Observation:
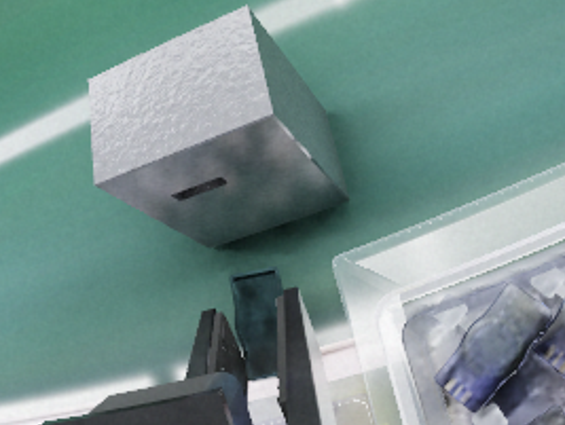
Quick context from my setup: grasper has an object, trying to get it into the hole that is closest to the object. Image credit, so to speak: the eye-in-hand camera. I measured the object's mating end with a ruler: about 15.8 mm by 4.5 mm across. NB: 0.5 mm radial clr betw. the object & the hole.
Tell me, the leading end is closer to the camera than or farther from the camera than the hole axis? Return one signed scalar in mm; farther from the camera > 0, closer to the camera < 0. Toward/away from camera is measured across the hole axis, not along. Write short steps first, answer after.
Leading end at (253, 272), hole at (199, 189)
Gap along the axis ≈ 22.4 mm
Pushed straight in, it lands at (241, 207)
Its miss has a component of 24.5 px farther from the camera
Scale that way ≈ 1.38 px/mm
Offset = 24.5 / 1.38 = 17.8 mm
Final answer: +17.8
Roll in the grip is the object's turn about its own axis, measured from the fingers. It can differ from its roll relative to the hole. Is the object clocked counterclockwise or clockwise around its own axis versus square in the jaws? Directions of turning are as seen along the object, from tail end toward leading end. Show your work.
Across its leading end, its midline runs from (229, 277) to (278, 268)
Square in the fingers, that would run from (230, 279) to (277, 266)
So it's rolled about 13° clockwise
Final answer: Clockwise
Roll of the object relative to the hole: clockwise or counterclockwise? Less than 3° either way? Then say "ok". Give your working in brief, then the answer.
Across its leading end, its midline runs from (229, 277) to (278, 268)
Matched to the hole, that would run from (231, 280) to (276, 265)
So it's rolled about 22° clockwise
Final answer: Clockwise
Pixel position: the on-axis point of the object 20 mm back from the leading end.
(266, 335)
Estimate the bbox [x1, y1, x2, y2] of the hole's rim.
[170, 176, 229, 201]
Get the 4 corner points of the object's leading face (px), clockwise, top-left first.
(228, 275), (278, 265), (278, 270), (229, 279)
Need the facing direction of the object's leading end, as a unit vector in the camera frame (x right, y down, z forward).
[-0.17, -0.85, 0.50]
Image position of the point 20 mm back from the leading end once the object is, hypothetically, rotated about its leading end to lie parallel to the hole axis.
(265, 335)
